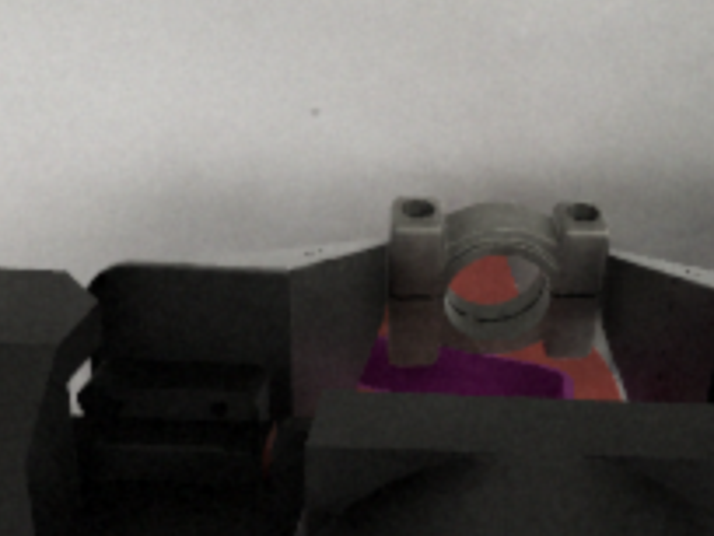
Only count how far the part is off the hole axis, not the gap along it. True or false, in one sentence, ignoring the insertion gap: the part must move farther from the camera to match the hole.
True, it must move farther from the camera.
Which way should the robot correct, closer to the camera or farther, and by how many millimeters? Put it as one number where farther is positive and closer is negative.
+5.2 mm
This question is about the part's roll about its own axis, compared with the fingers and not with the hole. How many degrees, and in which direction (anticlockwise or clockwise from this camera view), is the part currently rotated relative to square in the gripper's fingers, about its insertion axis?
6.7°, anticlockwise
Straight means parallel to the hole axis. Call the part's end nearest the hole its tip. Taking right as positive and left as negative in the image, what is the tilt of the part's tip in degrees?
9.1°
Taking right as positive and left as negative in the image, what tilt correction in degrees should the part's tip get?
-9.1°
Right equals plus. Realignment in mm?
-3.3 mm
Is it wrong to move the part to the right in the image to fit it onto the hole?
Yes
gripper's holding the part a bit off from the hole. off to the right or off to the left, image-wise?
to the right
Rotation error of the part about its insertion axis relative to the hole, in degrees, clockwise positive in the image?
-7.7
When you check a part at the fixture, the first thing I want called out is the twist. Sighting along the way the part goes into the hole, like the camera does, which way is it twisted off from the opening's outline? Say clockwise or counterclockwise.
counterclockwise
